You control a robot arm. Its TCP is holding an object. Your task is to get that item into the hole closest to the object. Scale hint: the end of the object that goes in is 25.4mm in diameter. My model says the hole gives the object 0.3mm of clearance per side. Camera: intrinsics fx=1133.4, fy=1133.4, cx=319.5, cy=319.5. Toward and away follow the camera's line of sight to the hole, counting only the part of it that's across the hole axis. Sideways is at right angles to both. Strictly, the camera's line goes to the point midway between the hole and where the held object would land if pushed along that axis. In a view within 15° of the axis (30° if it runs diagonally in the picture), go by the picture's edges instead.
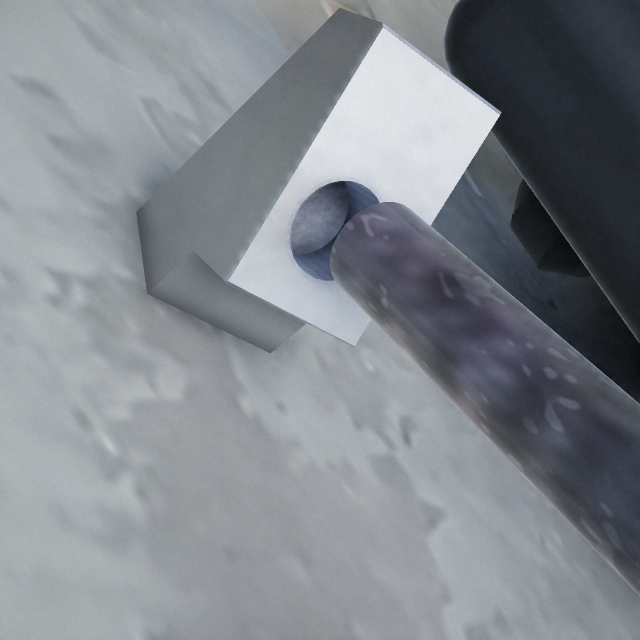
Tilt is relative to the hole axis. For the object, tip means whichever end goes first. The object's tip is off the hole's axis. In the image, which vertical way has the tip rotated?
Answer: Up
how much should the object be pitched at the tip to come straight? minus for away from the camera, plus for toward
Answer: -8°
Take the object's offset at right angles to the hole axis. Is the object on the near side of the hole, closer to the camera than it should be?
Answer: No
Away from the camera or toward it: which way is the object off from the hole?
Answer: away
